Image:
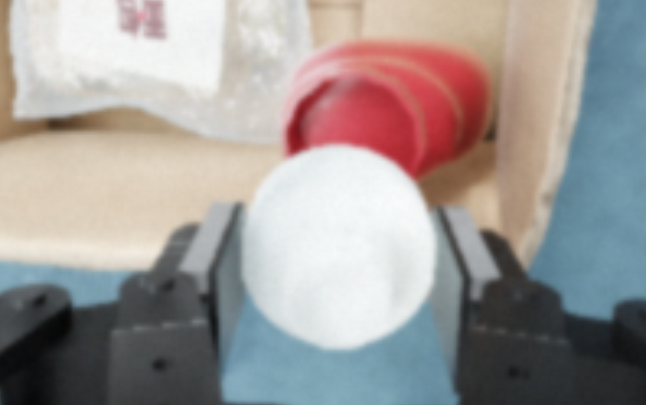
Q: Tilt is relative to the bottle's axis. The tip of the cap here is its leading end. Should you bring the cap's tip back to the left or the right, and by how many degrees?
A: The right, 11°

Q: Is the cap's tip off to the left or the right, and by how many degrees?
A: The left, 11°

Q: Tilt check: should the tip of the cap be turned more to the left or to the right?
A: right

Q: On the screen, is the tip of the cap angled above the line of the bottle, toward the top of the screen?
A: Yes

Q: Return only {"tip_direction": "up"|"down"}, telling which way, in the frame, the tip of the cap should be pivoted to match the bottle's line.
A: {"tip_direction": "down"}

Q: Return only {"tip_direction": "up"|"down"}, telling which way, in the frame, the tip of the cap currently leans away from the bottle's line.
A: {"tip_direction": "up"}

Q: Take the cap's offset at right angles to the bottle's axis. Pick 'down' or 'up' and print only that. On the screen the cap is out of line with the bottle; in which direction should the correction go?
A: up

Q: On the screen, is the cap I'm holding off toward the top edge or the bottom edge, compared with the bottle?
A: bottom

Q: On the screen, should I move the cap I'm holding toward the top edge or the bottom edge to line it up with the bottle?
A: top
